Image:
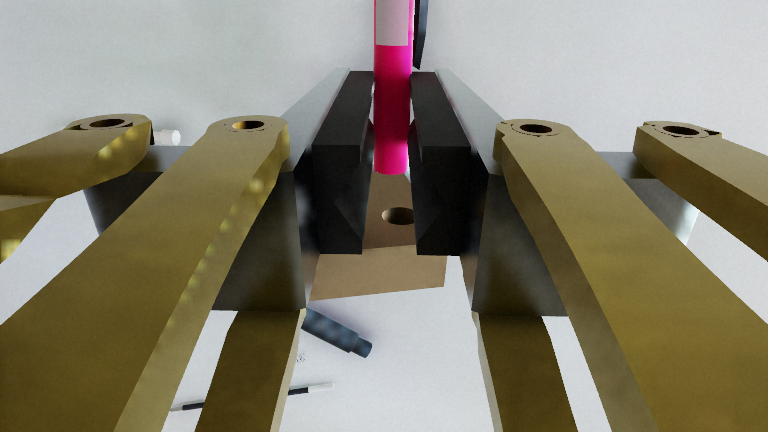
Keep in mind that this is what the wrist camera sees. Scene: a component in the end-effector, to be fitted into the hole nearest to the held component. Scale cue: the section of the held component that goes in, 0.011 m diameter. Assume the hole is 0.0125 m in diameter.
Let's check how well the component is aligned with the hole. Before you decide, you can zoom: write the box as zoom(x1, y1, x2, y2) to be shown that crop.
zoom(210, 0, 470, 260)
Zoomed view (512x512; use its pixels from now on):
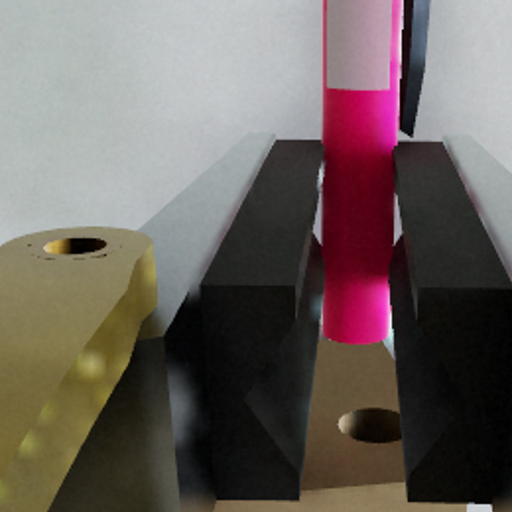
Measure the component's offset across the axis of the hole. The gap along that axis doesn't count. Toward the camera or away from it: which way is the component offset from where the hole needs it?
Away
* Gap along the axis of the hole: 15.6 mm
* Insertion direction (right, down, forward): [-0.03, 0.88, 0.47]
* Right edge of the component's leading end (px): (389, 332)
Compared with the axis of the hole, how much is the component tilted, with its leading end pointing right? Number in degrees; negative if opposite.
0.8
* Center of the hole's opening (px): (375, 424)
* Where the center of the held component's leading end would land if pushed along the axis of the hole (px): (352, 417)
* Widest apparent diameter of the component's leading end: 68 px
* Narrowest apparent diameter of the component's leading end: 24 px
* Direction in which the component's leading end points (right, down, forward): [-0.01, 0.89, 0.46]
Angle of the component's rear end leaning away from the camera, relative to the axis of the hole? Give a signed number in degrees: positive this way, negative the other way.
0.7
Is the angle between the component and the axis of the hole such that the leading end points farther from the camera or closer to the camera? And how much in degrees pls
Closer, 0.7 degrees
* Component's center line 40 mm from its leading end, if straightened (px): (365, 63)
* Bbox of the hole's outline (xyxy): [338, 408, 412, 443]
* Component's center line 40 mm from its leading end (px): (361, 62)
